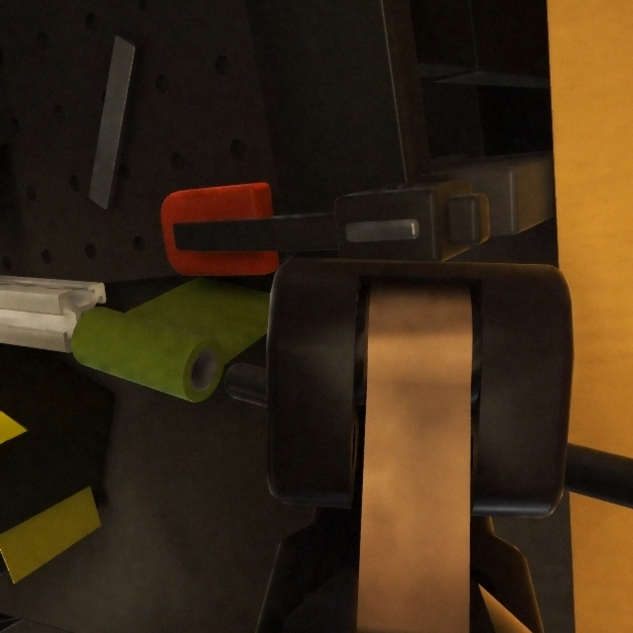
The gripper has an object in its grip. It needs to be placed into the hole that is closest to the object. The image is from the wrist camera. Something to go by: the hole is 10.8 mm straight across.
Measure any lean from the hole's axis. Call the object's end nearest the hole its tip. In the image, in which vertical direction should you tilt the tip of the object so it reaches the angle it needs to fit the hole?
Up
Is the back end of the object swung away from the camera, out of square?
No
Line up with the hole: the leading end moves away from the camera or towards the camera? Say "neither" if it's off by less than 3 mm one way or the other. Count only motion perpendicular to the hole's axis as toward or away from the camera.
neither
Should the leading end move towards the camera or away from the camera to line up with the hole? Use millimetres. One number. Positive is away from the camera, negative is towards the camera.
-2.1
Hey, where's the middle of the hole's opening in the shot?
(204, 370)
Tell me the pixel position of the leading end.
(231, 378)
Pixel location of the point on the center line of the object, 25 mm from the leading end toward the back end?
(305, 397)
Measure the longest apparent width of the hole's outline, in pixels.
39
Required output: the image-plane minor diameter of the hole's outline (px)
22
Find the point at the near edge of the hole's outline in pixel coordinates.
(193, 366)
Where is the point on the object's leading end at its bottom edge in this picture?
(227, 394)
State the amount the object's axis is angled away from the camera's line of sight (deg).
52.7
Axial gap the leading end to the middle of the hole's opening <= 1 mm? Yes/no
no
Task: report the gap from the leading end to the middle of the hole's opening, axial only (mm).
8.3
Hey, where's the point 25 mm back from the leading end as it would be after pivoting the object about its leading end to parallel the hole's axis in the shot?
(308, 402)
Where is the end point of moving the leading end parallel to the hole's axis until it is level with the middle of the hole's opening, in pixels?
(208, 371)
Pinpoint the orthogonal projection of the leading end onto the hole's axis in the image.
(227, 377)
